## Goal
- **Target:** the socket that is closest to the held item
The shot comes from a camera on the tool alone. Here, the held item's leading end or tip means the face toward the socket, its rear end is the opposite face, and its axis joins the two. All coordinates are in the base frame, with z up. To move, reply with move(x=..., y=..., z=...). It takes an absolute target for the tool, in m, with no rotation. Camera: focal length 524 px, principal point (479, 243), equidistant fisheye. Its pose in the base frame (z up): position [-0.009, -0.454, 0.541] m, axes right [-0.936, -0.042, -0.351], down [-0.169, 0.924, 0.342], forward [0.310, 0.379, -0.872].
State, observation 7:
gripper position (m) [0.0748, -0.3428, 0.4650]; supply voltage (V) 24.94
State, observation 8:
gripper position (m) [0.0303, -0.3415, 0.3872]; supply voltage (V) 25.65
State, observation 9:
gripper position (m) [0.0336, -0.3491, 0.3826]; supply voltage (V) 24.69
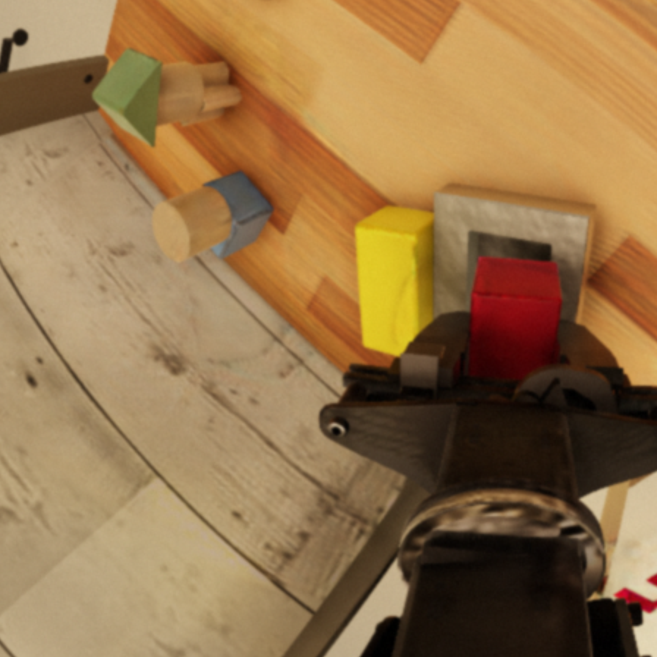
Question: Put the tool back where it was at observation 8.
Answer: move(x=0.0303, y=-0.3415, z=0.3872)
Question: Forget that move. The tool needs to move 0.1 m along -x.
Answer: move(x=-0.0664, y=-0.3491, z=0.3826)
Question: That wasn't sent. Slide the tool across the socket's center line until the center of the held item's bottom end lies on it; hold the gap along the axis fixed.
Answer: move(x=0.0399, y=-0.3506, z=0.3826)
